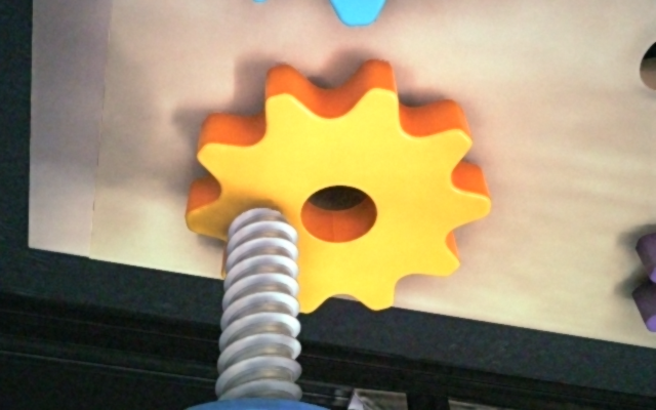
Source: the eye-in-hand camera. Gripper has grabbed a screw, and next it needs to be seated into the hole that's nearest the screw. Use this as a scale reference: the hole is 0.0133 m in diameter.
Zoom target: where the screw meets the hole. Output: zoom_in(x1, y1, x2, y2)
zoom_in(10, 10, 410, 410)
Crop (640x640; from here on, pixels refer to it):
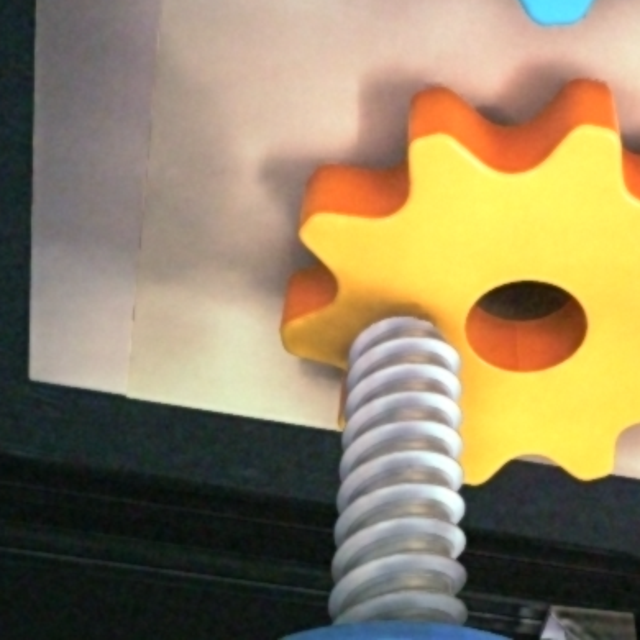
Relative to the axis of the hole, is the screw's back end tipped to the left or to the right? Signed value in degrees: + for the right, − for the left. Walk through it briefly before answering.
Leading end at (399, 352)
30 mm back along its center line: (392, 576)
If it were straight, that would be at (387, 576)
The difference has a component of 4.4 px to the right
At about 11.07 px/mm, that's 4.4 / 11.07 = 0.4 mm
Its back end leans asin(0.4 / 30) = 1° that way, so its leading end points to the left
So: +1
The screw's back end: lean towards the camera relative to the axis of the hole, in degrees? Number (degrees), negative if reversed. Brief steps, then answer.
Leading end at (399, 352)
30 mm back along its center line: (392, 576)
If it were straight, that would be at (387, 576)
The difference has a component of 0.2 px further from the camera
At about 6.83 px/mm, that's 0.2 / 6.83 = 0.0 mm
Its back end leans asin(0.0 / 30) = 0° that way
So: 0
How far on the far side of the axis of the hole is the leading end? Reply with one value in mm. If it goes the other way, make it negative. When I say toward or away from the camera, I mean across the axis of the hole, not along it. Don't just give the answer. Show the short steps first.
Leading end at (399, 352), hole at (526, 328)
Gap along the axis ≈ 1.8 mm
Pushed straight in, it lands at (400, 341)
Its miss has a component of 11.9 px further from the camera
Scale that way ≈ 6.78 px/mm
Offset = 11.9 / 6.78 = 1.8 mm
So: +1.8
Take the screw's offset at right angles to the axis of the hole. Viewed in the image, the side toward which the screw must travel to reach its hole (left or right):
Right
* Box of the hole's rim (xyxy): [465, 281, 586, 373]
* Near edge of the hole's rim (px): (527, 281)
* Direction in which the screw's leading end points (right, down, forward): [-0.05, -0.65, 0.76]
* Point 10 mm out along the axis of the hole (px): (530, 392)
